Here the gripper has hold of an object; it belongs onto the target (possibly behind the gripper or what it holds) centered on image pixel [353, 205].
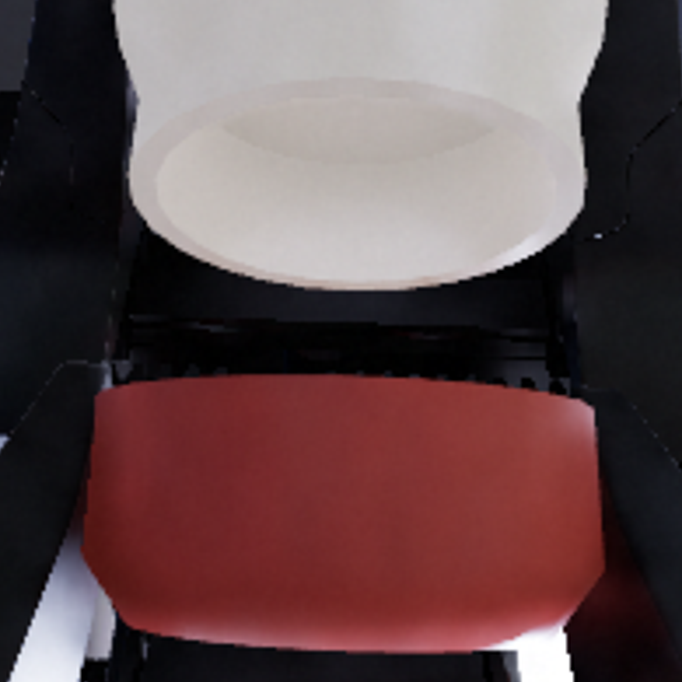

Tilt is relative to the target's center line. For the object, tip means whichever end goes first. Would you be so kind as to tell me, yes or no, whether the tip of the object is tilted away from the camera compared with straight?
No
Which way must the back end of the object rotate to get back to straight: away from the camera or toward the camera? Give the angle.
Toward the camera, 9°
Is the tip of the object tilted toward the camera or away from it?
toward
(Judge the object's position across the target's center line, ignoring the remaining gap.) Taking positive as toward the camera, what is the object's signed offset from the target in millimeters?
-17.5 mm
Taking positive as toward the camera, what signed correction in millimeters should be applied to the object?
+17.5 mm
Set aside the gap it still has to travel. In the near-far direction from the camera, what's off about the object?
It's too far from the camera.
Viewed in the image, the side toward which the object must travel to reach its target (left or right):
Right
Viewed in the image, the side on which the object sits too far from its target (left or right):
Left
